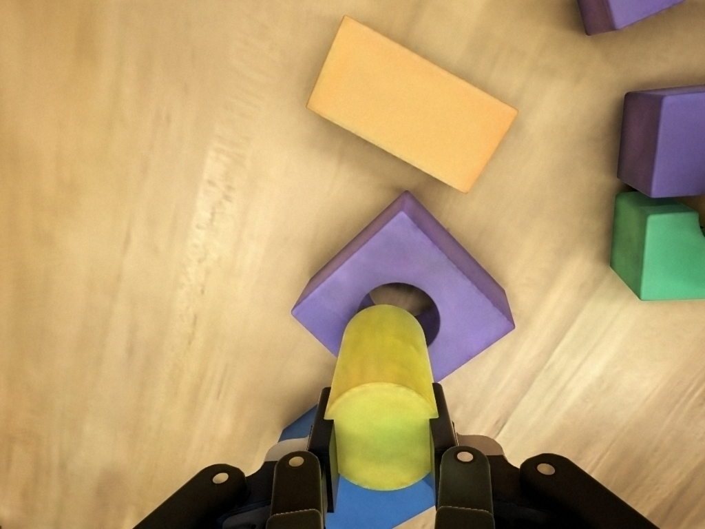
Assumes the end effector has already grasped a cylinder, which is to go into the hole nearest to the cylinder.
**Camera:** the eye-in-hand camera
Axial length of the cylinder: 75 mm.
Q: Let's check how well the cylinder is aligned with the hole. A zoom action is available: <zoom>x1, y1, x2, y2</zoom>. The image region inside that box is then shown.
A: <zoom>170, 169, 530, 529</zoom>
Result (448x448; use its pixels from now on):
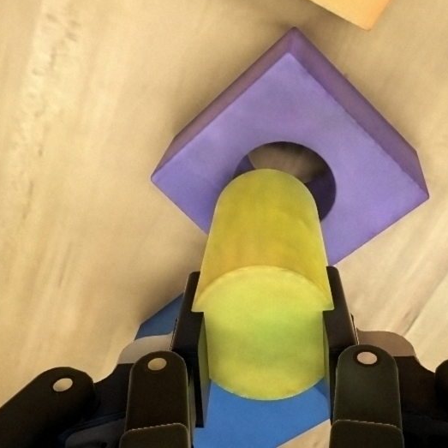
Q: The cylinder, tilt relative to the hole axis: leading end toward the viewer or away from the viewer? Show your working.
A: Leading end at (265,216)
50 mm back along its center line: (264,286)
If it were straight, that would be at (247,305)
The difference has a component of 21.2 px toward the viewer
At about 2.74 px/mm, that's 21.2 / 2.74 = 7.7 mm
Its rear end leans asin(7.7 / 50) = 9° that way, so its leading end points away from the viewer
=> Away
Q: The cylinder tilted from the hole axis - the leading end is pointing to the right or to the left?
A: Left
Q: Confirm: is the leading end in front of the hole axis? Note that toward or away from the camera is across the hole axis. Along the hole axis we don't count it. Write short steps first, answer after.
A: Leading end at (265,216), hole at (283,188)
Gap along the axis ≈ 7.1 mm
Pushed straight in, it lands at (267,207)
Its miss has a component of 20.9 px away from the viewer
Scale that way ≈ 2.28 px/mm
Offset = 20.9 / 2.28 = 9.2 mm
=> No
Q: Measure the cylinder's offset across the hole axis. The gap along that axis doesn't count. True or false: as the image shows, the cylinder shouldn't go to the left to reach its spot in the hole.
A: True
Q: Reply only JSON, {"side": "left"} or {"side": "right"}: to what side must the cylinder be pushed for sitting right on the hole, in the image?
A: {"side": "right"}
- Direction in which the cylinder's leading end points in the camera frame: [0.07, -0.24, 0.97]
